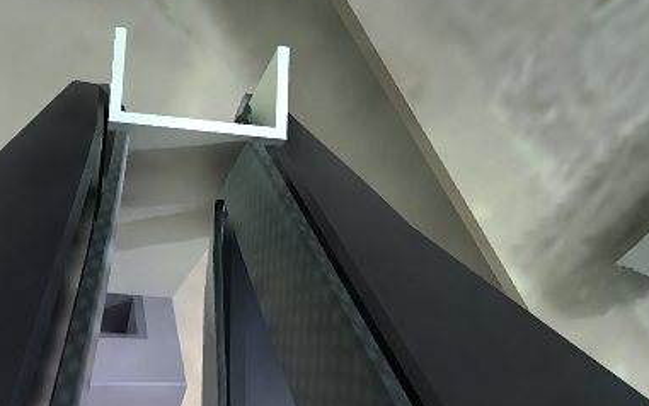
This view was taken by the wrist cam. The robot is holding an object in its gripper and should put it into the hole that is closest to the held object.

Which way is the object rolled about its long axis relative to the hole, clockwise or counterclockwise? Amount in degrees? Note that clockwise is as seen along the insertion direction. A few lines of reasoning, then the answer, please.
Across its leading end, its midline runs from (93, 269) to (173, 275)
Matched to the hole, that would run from (93, 272) to (173, 272)
So it's rolled about 5° clockwise
Final answer: 5° clockwise
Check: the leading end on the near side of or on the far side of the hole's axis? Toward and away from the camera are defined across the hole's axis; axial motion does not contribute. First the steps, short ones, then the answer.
Leading end at (133, 272), hole at (94, 313)
Gap along the axis ≈ 19.2 mm
Pushed straight in, it lands at (122, 335)
Its miss has a component of 17.6 px to the near side
Scale that way ≈ 3.35 px/mm
Offset = 17.6 / 3.35 = 5.3 mm
Final answer: Near side
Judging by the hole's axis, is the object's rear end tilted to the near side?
Yes
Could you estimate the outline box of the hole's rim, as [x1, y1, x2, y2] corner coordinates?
[52, 293, 137, 334]
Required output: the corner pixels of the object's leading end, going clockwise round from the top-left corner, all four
(95, 246), (174, 253), (172, 297), (91, 291)
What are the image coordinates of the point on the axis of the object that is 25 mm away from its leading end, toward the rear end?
(146, 237)
